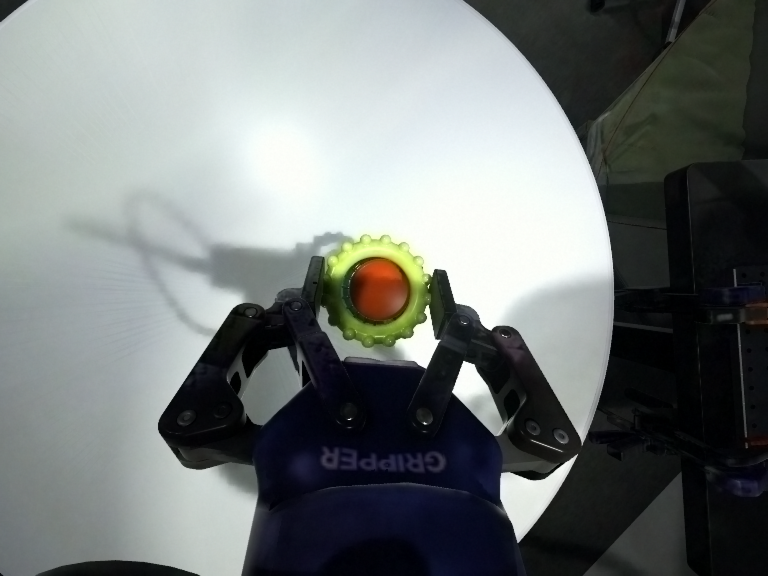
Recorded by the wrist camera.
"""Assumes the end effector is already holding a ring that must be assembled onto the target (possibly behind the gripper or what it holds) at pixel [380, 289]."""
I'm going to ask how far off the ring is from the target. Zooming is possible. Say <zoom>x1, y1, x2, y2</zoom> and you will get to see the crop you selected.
<zoom>260, 210, 440, 390</zoom>
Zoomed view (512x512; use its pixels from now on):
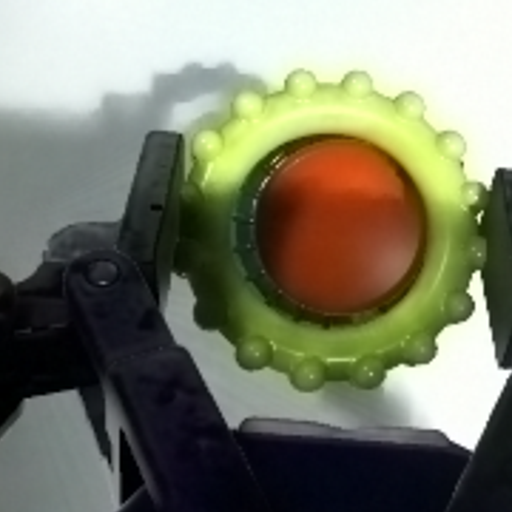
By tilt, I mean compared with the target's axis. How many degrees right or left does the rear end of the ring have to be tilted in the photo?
7° left.
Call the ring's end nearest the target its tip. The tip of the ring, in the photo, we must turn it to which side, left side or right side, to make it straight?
right
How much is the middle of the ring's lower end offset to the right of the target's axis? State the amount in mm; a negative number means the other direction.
-3.1
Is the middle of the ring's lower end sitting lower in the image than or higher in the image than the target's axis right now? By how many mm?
Lower, 1.6 mm
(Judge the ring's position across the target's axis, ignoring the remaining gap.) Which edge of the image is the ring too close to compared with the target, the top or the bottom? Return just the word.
bottom
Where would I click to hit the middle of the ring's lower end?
(327, 234)
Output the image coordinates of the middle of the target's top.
(341, 227)
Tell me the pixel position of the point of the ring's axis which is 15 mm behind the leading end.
(335, 224)
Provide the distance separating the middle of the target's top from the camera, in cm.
20.5 cm
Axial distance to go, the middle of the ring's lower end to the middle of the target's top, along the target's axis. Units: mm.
Unclear when looking along the axis: probably 0 to 11 mm. A look from the side would help.
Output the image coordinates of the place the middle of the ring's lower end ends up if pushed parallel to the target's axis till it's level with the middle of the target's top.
(327, 234)
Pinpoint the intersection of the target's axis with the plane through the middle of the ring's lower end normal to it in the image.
(341, 227)
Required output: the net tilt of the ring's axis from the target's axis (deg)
11°
